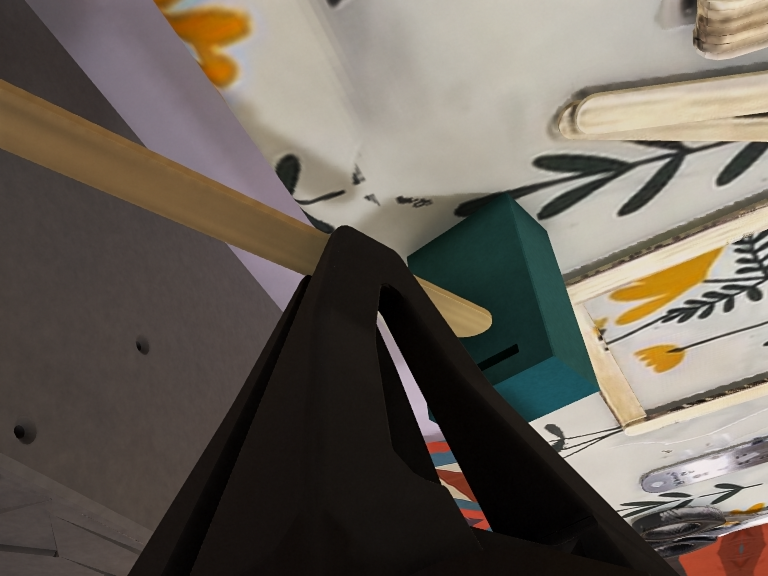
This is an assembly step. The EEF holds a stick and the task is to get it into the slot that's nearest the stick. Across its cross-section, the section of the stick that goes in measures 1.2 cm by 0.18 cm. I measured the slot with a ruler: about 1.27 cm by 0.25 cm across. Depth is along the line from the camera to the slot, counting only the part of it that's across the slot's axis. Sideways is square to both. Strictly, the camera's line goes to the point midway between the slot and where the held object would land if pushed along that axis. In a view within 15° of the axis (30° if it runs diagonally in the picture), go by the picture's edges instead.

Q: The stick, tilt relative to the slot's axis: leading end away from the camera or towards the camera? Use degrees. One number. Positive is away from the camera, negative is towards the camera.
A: -1.5

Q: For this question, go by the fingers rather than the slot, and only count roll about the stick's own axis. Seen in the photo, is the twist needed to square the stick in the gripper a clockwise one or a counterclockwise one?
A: It's a counterclockwise twist.

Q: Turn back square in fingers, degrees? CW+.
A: -11.0°

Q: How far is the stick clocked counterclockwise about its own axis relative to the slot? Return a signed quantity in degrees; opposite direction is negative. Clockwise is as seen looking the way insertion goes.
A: -8.4
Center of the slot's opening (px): [495, 359]
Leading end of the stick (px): [482, 329]
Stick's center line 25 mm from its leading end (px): [401, 293]
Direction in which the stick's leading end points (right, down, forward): [0.75, 0.33, 0.57]
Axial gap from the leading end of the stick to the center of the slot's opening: 9.9 mm
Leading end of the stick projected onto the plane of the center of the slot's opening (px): [506, 346]
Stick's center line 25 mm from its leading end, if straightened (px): [412, 280]
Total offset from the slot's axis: 3.9 mm
